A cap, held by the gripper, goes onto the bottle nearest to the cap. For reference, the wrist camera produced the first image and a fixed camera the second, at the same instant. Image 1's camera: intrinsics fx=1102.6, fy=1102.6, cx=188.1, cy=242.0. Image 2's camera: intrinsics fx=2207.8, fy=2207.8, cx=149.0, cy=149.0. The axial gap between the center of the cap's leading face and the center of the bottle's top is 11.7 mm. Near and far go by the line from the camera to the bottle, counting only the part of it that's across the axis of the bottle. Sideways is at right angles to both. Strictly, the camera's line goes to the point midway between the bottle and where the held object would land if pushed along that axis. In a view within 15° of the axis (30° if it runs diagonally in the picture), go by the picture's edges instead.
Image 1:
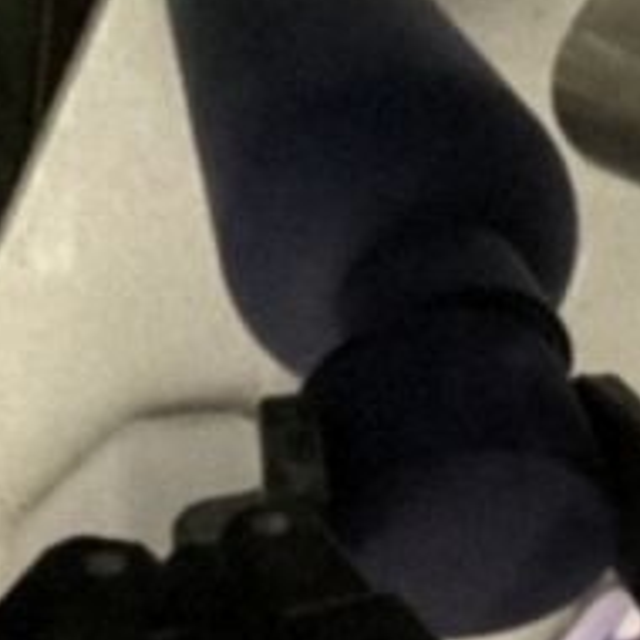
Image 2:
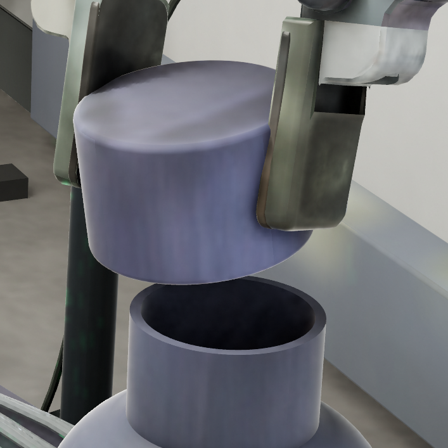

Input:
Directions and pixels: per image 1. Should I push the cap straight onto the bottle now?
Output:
Not yet. Swing the cap's back end 7.0° right and 5.1° toward the camera, pivoting on its leading end. Shift the cap 7 mm right and 7 mm away from the camera. Then slide it straight on.
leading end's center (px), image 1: x=429, y=408
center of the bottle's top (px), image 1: x=465, y=378
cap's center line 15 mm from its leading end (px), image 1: x=448, y=484
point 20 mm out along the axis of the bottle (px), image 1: x=504, y=458
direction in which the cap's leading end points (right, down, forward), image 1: [-0.01, -0.61, 0.79]
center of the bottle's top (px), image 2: x=227, y=312
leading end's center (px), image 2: x=201, y=235
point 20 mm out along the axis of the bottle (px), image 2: x=233, y=212
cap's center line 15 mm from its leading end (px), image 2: x=194, y=162
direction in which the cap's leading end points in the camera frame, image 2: [0.10, 0.91, 0.39]
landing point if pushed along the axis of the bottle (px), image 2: x=199, y=292
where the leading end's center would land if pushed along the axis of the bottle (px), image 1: x=410, y=363
